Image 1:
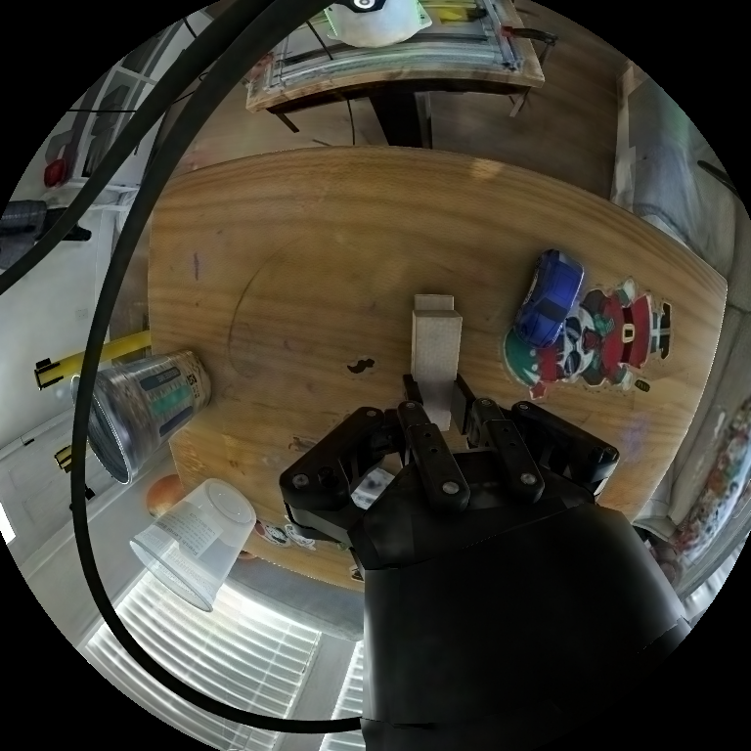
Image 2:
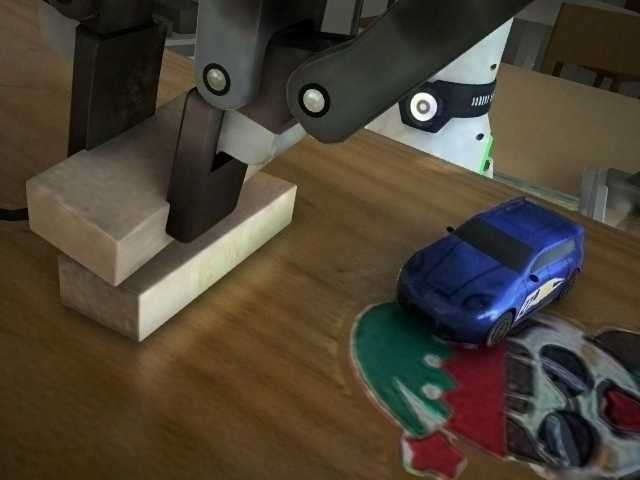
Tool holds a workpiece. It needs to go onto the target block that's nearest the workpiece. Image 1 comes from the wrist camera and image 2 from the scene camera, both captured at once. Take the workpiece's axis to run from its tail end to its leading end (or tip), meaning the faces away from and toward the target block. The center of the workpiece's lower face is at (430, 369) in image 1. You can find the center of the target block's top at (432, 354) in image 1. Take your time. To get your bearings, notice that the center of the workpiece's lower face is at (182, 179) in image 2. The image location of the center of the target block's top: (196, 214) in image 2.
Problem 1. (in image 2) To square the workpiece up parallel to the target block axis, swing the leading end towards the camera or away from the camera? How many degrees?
15° towards
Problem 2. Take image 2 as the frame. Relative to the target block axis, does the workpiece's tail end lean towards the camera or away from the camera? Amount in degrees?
15° towards
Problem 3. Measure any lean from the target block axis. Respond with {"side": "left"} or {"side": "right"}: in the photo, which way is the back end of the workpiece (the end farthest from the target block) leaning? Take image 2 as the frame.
{"side": "right"}
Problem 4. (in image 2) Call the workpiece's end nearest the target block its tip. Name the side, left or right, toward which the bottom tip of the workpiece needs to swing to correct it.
right
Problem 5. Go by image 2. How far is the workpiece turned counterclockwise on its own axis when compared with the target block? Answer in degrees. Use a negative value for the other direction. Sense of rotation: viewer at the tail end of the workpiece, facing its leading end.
0
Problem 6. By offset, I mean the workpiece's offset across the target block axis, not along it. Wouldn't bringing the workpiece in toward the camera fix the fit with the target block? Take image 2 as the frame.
No
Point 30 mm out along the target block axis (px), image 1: (432, 367)
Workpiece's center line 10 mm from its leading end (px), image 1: (433, 377)
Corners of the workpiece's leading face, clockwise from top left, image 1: (412, 309), (455, 309), (444, 417), (408, 419)
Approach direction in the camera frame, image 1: [0.20, -0.32, 0.93]
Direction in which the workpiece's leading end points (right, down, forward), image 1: [-0.01, -0.48, 0.88]
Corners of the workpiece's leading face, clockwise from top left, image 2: (28, 229), (228, 103), (295, 142), (115, 288)
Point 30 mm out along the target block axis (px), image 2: (203, 111)
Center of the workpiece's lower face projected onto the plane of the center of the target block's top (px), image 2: (179, 221)
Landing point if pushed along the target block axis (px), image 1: (431, 363)
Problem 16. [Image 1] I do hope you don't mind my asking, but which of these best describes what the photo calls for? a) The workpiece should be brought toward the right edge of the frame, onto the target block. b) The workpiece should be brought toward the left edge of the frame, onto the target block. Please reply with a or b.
a
